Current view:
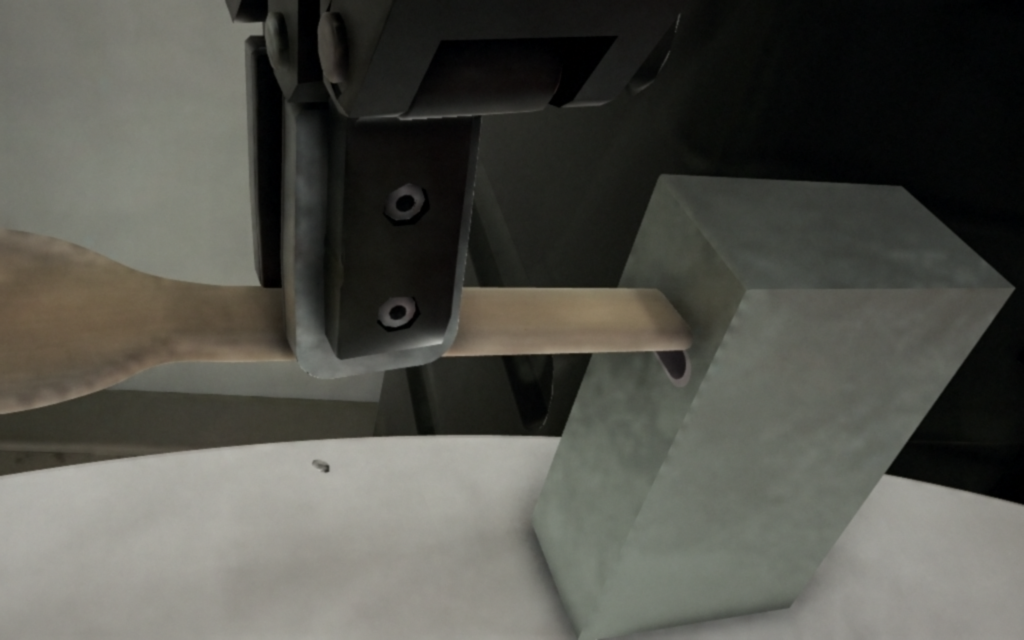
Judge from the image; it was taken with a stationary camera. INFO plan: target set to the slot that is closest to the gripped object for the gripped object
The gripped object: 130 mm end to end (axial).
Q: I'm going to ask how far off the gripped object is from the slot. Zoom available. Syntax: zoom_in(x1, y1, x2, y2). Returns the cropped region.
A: zoom_in(390, 120, 770, 500)
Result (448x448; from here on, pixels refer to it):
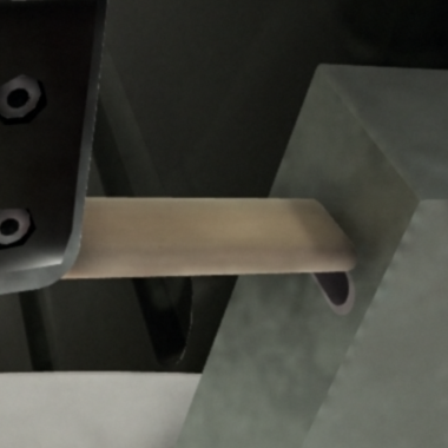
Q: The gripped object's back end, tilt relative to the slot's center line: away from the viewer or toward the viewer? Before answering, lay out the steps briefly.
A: If it were straight, the gripped object would be seen about 58° from end-on
It's seen about 50° from end-on
Its back end leans 58 - 50 = 8° toward the viewer, so its leading end points away from the viewer
So: toward
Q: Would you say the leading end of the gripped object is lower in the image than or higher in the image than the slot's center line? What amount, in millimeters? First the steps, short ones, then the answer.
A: Leading end at (334, 234), slot at (324, 266)
Gap along the axis ≈ 1.1 mm
Pushed straight in, it lands at (340, 234)
Its miss has a component of 31.7 px toward the top of the picture
Scale that way ≈ 6.79 px/mm
Offset = 31.7 / 6.79 = 4.7 mm
So: 4.7 mm higher
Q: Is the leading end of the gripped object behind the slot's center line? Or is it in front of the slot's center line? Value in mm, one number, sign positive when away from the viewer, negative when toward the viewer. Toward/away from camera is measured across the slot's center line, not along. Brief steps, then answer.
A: Leading end at (334, 234), slot at (324, 266)
Gap along the axis ≈ 1.1 mm
Pushed straight in, it lands at (340, 234)
Its miss has a component of 16.8 px toward the viewer
Scale that way ≈ 3.63 px/mm
Offset = 16.8 / 3.63 = 4.6 mm
So: -4.6
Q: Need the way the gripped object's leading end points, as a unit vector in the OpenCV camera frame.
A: [0.86, 0.00, 0.50]
